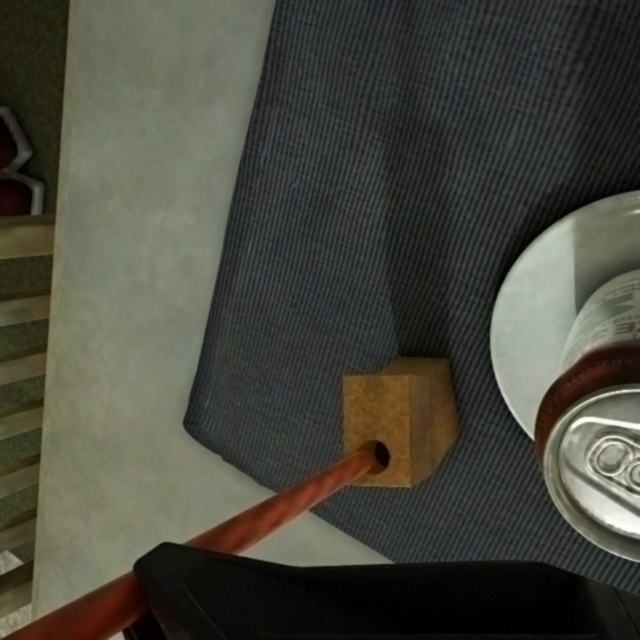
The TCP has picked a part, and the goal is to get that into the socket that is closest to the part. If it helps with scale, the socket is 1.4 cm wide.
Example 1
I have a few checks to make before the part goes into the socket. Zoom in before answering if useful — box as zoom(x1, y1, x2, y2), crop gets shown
zoom(300, 400, 400, 500)
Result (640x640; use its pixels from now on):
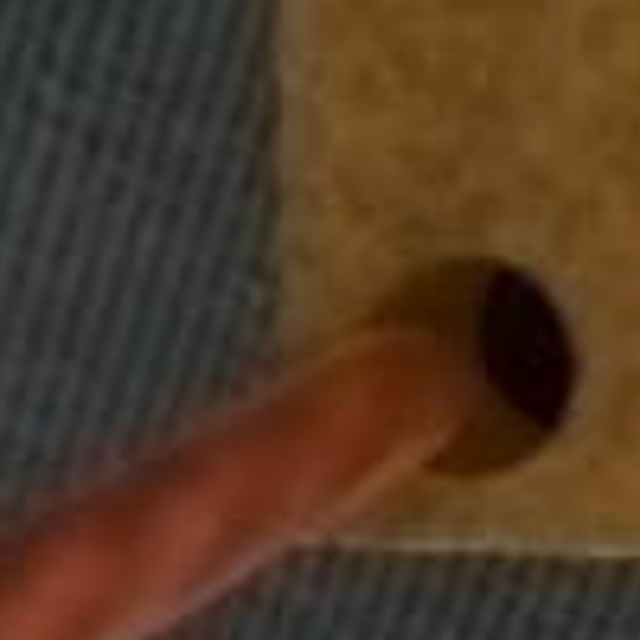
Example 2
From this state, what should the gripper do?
Swing the part's rear end 2 degrees to the right and 5 degrees toward the top of the picture, pivoting on its leading end. Move the part 2.1 mm to the right. Then slide it straight in.
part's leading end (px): (403, 390)
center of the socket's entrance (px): (466, 365)
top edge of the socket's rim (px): (464, 253)
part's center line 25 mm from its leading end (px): (276, 465)
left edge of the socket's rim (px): (359, 362)
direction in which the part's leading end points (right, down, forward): [0.35, 0.04, 0.94]
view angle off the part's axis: 19 degrees
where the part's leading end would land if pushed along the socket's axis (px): (434, 381)
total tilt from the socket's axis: 6 degrees
